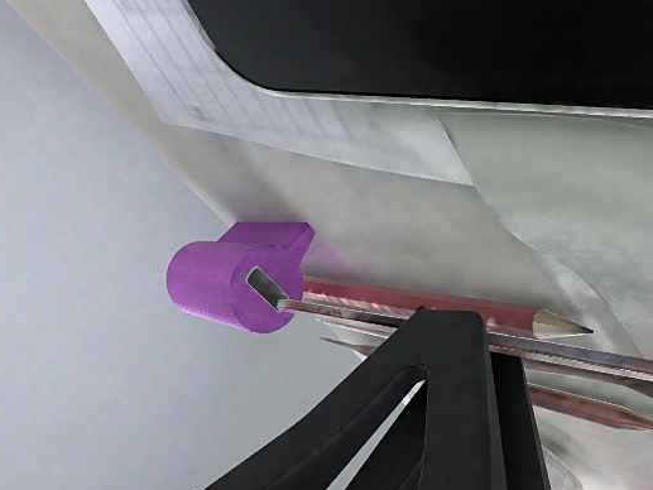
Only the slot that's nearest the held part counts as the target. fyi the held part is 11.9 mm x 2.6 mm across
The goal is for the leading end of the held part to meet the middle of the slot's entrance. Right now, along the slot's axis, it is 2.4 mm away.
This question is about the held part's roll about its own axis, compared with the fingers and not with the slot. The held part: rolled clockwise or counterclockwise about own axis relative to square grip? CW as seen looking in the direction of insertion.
counterclockwise
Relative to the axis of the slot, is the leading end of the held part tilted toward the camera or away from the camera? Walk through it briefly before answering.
If it were straight, the held part would be seen about 35° from end-on
It's seen about 41° from end-on
Its back end leans 41 - 35 = 6° away from the camera, so its leading end points toward the camera
So: toward
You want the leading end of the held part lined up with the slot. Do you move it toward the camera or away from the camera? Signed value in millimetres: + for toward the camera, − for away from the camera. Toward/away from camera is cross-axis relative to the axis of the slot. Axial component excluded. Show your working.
Leading end at (281, 305), slot at (268, 289)
Gap along the axis ≈ 2.4 mm
Pushed straight in, it lands at (277, 304)
Its miss has a component of 11.9 px away from the camera
Scale that way ≈ 2.97 px/mm
Offset = 11.9 / 2.97 = 4.0 mm
So: 4.0
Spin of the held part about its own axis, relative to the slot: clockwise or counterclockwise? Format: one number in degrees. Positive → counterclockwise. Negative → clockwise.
22
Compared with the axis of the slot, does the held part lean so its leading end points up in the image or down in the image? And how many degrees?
down, 1 degree
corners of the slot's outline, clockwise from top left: (256, 266), (289, 297), (279, 312), (245, 280)
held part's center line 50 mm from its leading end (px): (431, 331)
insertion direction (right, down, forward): [-0.62, -0.03, 0.78]
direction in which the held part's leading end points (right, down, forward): [-0.71, -0.03, 0.70]
